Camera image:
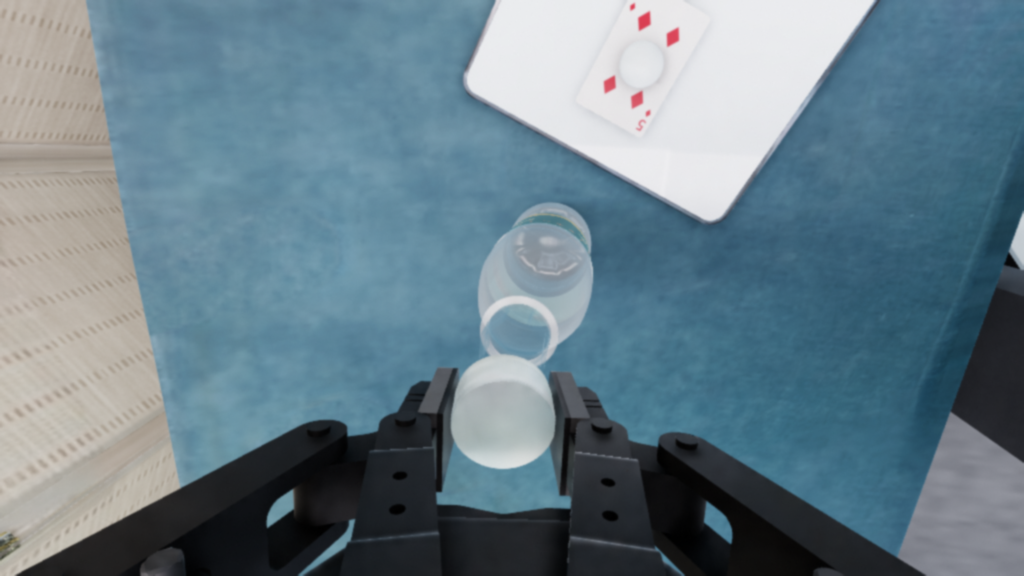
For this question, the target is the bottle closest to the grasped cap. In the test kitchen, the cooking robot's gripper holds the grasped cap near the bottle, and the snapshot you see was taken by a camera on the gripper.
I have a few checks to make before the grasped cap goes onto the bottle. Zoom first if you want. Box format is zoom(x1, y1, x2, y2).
zoom(410, 260, 600, 450)
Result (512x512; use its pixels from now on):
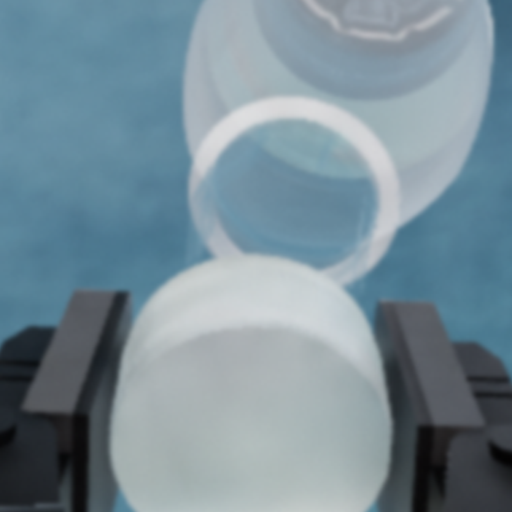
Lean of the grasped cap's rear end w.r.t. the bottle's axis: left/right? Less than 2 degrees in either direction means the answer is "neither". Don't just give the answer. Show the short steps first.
Leading end at (251, 365)
10 mm back along its center line: (251, 414)
If it were straight, that would be at (236, 409)
The difference has a component of 15.1 px right
At about 8.82 px/mm, that's 15.1 / 8.82 = 1.7 mm
Its rear end leans asin(1.7 / 10) = 10° that way, so its leading end points left
Final answer: Right
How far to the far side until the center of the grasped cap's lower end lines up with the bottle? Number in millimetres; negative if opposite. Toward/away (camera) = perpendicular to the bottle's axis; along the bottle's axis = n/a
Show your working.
Leading end at (251, 365), bottle at (275, 246)
Gap along the axis ≈ 17.8 mm
Pushed straight on, it lands at (273, 300)
Its miss has a component of 51.0 px to the far side
Scale that way ≈ 6.75 px/mm
Offset = 51.0 / 6.75 = 7.6 mm
Final answer: -7.6
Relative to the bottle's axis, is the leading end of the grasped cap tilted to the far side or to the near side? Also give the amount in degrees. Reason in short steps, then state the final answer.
Leading end at (251, 365)
10 mm back along its center line: (251, 414)
If it were straight, that would be at (236, 409)
The difference has a component of 0.6 px to the far side
At about 7.66 px/mm, that's 0.6 / 7.66 = 0.1 mm
Its rear end leans asin(0.1 / 10) = 1° that way, so its leading end points to the near side
Final answer: 1 degree to the near side
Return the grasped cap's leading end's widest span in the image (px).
252
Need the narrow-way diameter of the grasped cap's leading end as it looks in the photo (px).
217
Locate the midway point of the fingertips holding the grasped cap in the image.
(250, 391)
